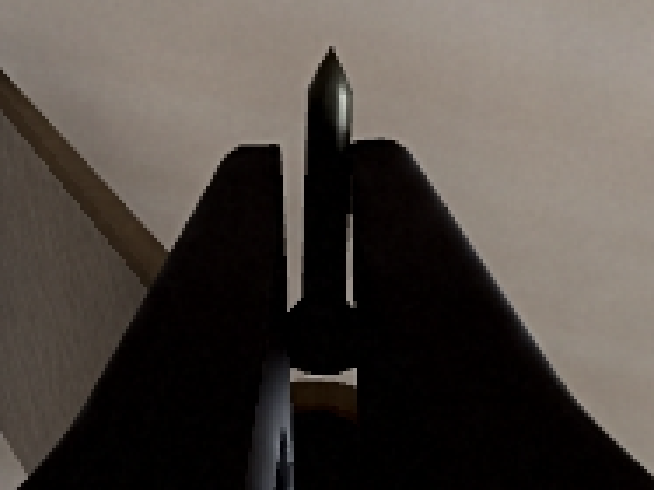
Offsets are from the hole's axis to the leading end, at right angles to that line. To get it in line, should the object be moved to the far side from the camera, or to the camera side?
To the camera side, 1.9 mm.
